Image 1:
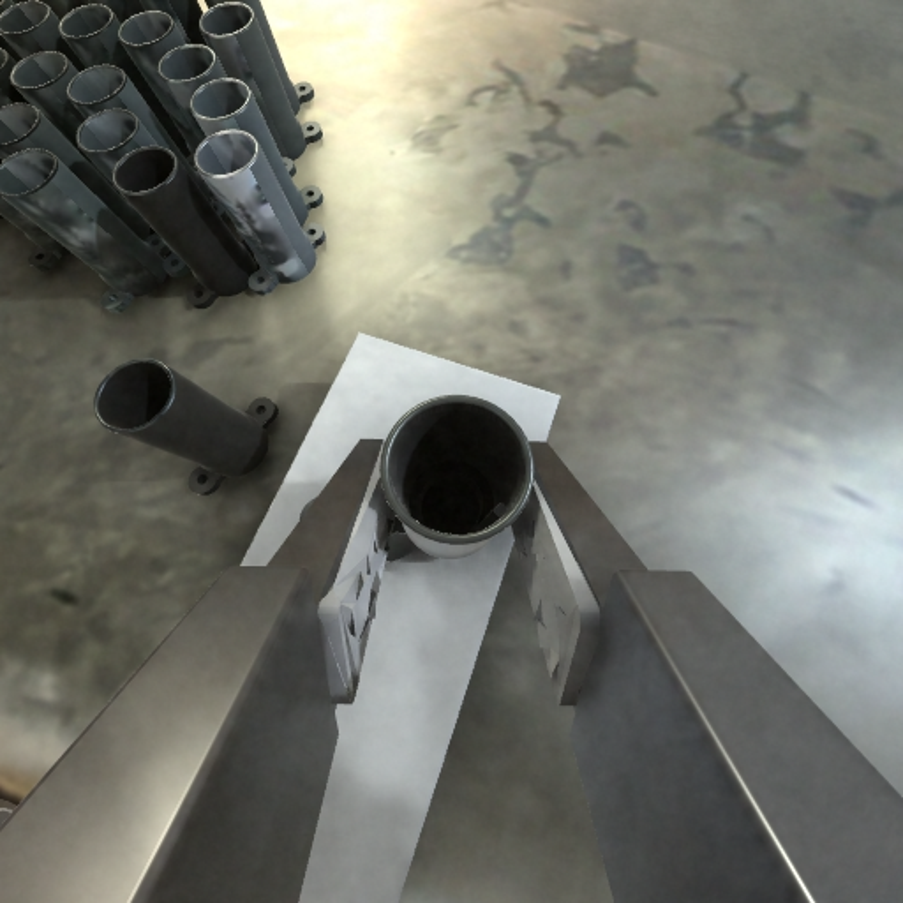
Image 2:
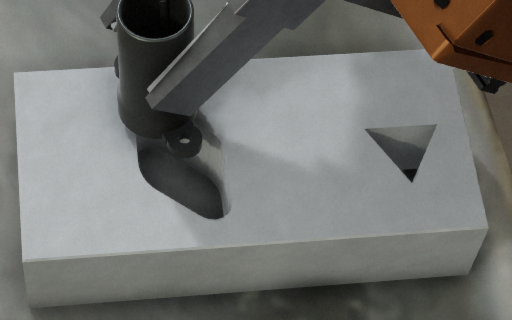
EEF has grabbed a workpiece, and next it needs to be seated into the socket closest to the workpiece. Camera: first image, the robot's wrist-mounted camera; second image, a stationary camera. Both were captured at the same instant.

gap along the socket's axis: 4 mm
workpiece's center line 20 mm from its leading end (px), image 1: [452, 496]
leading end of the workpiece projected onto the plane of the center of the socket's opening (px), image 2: [157, 112]
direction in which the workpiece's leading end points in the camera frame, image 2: [-0.04, 0.55, 0.83]
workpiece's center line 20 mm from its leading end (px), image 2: [156, 65]
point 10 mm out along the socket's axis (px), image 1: [374, 506]
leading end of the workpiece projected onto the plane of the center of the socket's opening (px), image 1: [450, 512]
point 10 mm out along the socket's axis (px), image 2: [183, 142]
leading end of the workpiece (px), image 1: [450, 510]
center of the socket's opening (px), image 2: [182, 159]

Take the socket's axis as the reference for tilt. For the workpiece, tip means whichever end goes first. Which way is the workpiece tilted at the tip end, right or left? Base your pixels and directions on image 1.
Left

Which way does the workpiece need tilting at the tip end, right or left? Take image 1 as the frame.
Right

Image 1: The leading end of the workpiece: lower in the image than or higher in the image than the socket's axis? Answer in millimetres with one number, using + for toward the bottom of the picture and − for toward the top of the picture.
0

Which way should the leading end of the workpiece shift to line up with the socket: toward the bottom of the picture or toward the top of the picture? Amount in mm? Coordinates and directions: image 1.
0 mm
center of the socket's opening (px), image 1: [383, 511]
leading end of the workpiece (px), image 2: [157, 106]
